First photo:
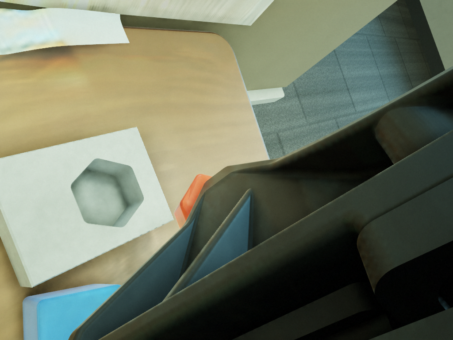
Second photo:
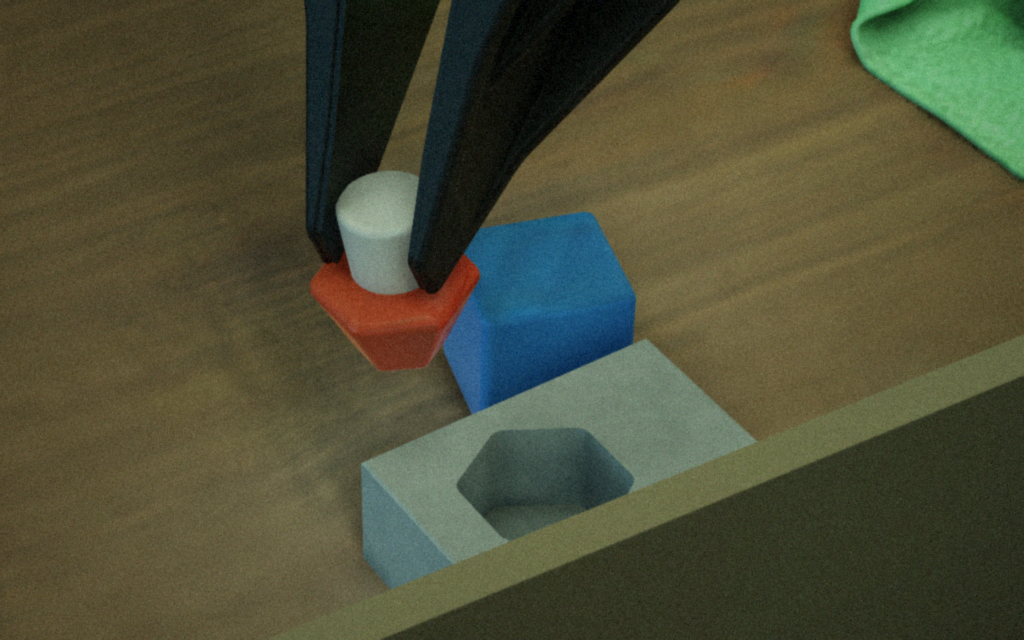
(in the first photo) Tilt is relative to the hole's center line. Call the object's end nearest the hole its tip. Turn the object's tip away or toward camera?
away

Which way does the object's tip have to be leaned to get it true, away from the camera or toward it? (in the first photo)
Away

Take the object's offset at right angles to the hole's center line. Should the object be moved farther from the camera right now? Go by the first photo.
No

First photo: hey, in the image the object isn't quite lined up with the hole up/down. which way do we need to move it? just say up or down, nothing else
up
